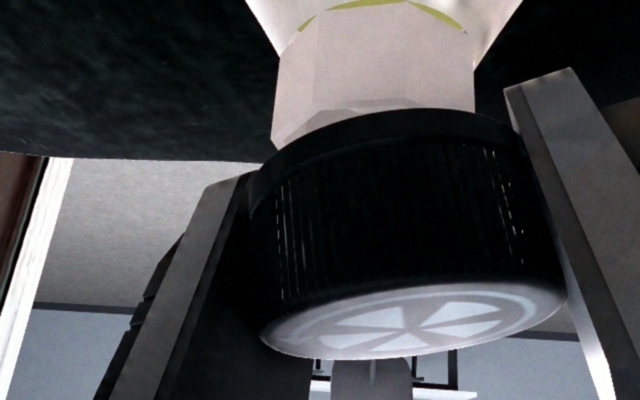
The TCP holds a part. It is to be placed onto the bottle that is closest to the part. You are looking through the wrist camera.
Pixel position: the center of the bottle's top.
x=374, y=153

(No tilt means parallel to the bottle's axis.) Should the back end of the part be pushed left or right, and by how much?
Left, 10°

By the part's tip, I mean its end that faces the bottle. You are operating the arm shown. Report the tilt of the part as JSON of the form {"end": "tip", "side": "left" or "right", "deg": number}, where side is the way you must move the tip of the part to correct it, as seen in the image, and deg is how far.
{"end": "tip", "side": "right", "deg": 10}

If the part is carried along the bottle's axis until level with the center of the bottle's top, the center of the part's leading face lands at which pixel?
x=388, y=142

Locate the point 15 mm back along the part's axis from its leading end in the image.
x=407, y=318

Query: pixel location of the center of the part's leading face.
x=387, y=190

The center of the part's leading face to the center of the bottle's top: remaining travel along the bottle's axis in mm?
6.3 mm

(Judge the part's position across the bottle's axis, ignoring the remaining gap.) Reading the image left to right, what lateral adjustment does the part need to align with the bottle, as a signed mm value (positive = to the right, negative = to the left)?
-1.6 mm

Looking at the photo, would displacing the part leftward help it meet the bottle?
Yes

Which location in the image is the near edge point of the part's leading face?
x=389, y=108

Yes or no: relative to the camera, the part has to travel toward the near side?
No

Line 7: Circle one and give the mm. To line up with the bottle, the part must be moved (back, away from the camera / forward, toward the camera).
Back, away from the camera, 2.8 mm

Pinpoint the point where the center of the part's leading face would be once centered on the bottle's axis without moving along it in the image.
x=372, y=199

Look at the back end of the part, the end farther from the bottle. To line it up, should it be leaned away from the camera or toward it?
Away

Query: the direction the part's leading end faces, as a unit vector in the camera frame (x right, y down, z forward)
[-0.09, -0.89, 0.46]
